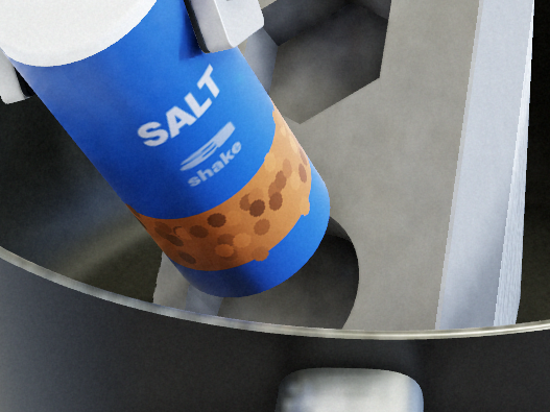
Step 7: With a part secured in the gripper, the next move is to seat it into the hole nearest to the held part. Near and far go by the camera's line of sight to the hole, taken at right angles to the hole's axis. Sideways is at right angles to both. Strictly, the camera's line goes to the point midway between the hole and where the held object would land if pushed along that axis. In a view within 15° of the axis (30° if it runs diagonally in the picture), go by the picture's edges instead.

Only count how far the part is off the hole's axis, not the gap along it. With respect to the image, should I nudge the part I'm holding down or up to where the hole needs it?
down
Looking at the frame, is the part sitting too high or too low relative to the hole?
Too high
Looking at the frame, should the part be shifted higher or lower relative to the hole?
Lower
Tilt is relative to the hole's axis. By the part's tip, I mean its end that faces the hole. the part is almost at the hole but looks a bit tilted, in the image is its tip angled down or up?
its tip is angled down.
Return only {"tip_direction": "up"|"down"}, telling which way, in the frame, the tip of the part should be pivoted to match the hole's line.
{"tip_direction": "up"}
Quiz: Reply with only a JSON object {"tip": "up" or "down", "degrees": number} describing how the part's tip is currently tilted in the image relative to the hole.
{"tip": "down", "degrees": 6.0}
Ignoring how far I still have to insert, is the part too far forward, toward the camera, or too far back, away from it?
It's too far back.
